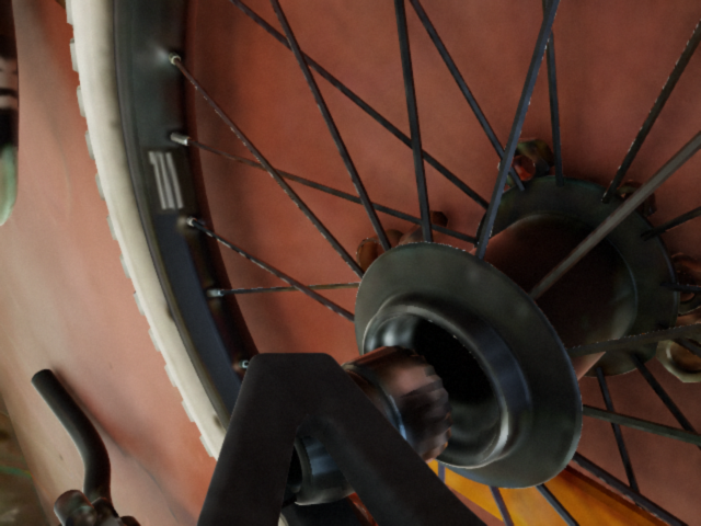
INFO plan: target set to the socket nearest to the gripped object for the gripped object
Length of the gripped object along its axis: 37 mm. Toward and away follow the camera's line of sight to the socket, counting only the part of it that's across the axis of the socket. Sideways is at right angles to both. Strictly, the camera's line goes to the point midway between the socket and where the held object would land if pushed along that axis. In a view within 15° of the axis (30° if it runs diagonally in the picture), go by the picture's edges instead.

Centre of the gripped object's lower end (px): (415, 398)
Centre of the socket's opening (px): (426, 390)
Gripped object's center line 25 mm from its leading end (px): (311, 444)
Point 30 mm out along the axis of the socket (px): (324, 471)
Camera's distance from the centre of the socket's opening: 13.7 cm
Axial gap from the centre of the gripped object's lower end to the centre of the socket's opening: 6.1 mm
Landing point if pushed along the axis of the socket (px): (434, 384)

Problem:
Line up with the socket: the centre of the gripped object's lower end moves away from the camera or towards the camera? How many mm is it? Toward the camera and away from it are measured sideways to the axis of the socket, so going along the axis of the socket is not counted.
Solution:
Away, 3.3 mm

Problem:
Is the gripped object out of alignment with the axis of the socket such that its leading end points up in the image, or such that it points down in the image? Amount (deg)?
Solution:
Down, 11.6°

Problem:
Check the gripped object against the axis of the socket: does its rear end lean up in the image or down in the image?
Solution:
Up
